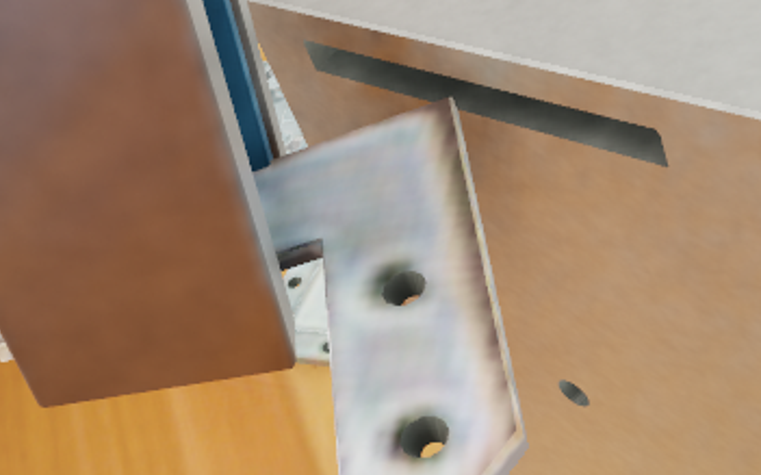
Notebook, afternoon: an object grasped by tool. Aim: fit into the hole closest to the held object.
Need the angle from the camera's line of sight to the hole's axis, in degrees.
59°
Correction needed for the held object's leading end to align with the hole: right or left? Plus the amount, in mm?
Right, 0.2 mm
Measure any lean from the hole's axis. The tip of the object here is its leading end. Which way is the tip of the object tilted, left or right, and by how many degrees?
Left, 2 degrees
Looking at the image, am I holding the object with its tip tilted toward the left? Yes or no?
Yes
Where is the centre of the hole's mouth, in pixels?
(463, 96)
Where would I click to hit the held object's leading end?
(454, 102)
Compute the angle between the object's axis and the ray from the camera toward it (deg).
60°
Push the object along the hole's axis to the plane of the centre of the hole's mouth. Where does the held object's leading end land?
(461, 95)
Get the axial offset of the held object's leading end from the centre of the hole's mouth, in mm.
1.1 mm
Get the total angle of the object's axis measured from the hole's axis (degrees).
2°
